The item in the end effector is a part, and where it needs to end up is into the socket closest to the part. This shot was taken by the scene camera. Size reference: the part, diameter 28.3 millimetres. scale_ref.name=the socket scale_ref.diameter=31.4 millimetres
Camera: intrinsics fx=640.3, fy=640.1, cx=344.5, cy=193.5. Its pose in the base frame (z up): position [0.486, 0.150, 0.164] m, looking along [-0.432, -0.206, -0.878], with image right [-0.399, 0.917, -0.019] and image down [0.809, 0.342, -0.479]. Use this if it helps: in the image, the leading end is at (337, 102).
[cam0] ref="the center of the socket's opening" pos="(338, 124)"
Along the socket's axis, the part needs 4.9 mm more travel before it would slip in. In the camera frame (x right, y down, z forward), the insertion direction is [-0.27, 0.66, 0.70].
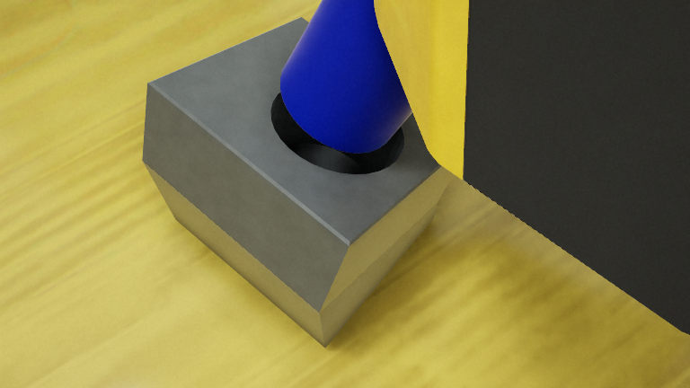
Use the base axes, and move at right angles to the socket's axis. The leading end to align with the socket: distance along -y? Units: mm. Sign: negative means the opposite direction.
-2.0
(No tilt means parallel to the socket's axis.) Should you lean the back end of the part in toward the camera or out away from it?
away
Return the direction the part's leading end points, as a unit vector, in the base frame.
[0.28, -0.38, -0.88]
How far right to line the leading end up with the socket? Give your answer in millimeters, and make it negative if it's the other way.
1.9
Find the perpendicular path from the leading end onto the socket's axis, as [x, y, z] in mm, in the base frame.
[0.6, 2.0, -0.1]
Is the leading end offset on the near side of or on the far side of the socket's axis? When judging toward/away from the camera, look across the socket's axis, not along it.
far side
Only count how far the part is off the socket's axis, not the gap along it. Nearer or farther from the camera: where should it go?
nearer
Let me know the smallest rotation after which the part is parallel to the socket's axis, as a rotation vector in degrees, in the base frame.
[12, -3, 5]
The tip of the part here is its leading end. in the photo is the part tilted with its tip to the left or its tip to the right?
left
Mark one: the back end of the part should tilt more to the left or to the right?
left
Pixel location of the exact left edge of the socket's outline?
(273, 100)
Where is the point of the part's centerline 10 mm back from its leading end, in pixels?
(358, 73)
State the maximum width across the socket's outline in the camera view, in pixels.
138
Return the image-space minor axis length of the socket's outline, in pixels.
86
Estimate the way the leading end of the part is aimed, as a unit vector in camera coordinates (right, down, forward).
[-0.45, 0.51, 0.73]
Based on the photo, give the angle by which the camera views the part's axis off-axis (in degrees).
49
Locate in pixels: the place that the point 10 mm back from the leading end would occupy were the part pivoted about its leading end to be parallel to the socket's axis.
(349, 66)
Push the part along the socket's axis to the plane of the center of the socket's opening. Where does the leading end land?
(332, 118)
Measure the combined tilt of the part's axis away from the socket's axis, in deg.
13
